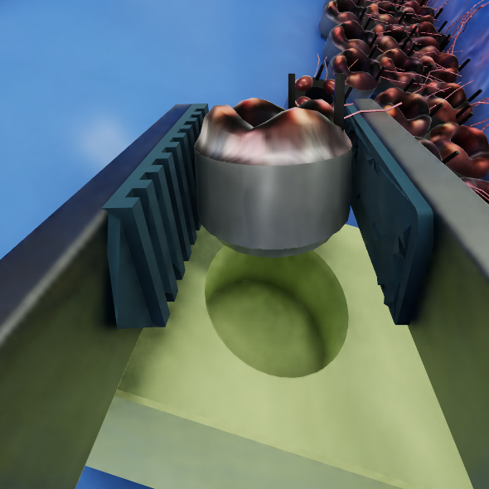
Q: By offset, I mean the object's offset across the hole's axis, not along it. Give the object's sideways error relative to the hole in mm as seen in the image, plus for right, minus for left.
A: -6.4 mm
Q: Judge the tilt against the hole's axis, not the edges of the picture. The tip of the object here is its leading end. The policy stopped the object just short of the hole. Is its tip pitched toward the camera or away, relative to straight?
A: Its tip is pitched toward the camera.
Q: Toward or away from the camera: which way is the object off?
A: Away from the camera
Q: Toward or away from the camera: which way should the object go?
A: Toward the camera
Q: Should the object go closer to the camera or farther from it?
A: Closer
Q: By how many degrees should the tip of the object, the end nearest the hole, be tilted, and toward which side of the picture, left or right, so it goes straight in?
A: 16.9° to the left
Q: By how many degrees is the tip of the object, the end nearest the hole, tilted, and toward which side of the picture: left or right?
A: 16.9° to the right
